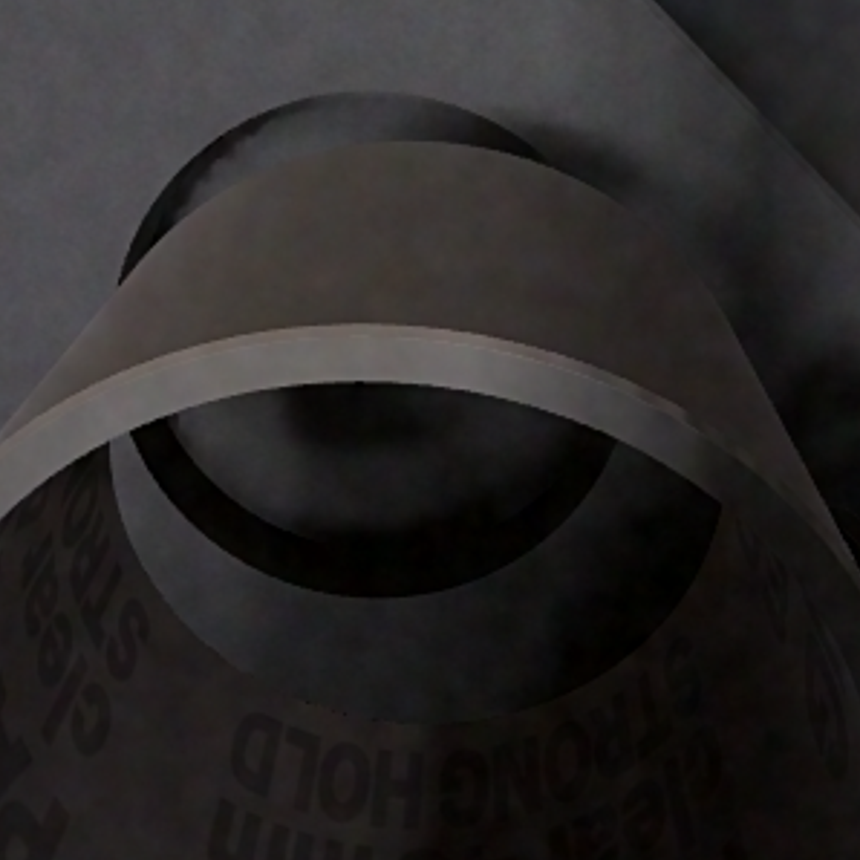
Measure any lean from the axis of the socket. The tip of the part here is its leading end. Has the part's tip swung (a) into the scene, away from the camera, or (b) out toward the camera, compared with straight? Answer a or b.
b

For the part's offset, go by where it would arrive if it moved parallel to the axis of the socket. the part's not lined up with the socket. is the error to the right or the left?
to the right

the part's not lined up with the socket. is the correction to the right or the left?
to the left

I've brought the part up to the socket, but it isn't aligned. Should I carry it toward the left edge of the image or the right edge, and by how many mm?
The left edge, 9.5 mm
